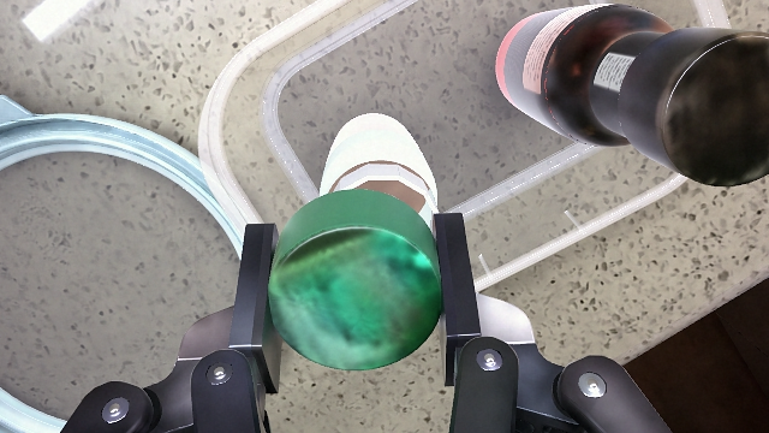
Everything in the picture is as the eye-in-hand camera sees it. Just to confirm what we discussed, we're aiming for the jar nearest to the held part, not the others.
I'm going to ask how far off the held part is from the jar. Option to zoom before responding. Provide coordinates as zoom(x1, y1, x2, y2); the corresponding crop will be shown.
zoom(150, 80, 480, 410)
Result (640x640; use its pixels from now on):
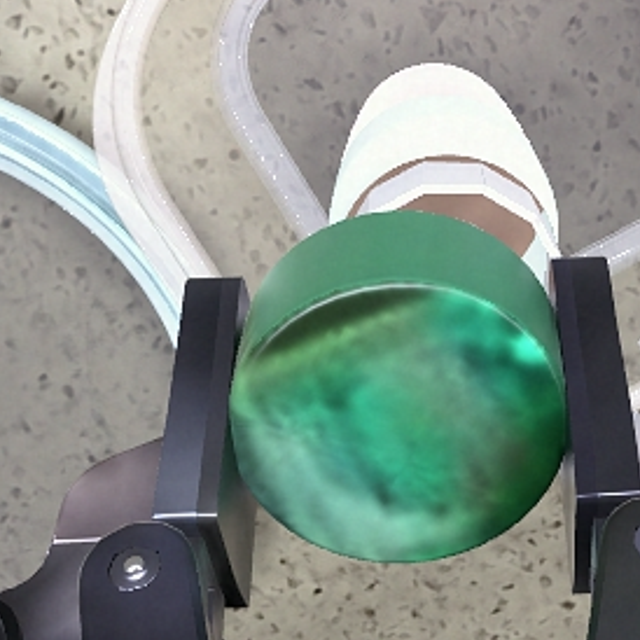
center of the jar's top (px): (451, 295)
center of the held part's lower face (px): (401, 353)
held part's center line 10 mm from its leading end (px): (400, 397)
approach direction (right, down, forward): [-0.03, -0.31, 0.95]
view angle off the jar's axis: 20°
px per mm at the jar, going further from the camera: 6.1
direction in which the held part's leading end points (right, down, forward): [-0.02, -0.48, 0.88]
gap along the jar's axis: 28.9 mm
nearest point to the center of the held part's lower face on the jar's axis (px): (458, 369)
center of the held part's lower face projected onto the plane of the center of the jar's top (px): (403, 281)
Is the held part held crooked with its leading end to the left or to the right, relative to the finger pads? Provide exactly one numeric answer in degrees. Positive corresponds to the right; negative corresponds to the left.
0
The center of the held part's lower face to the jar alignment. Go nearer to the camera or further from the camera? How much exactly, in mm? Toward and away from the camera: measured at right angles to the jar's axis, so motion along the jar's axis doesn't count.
2.5 mm further
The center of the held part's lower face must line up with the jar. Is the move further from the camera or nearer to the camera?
further
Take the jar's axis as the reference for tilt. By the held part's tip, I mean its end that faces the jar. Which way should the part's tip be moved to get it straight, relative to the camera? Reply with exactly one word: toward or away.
away
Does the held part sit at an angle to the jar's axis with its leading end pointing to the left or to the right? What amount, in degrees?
1° right
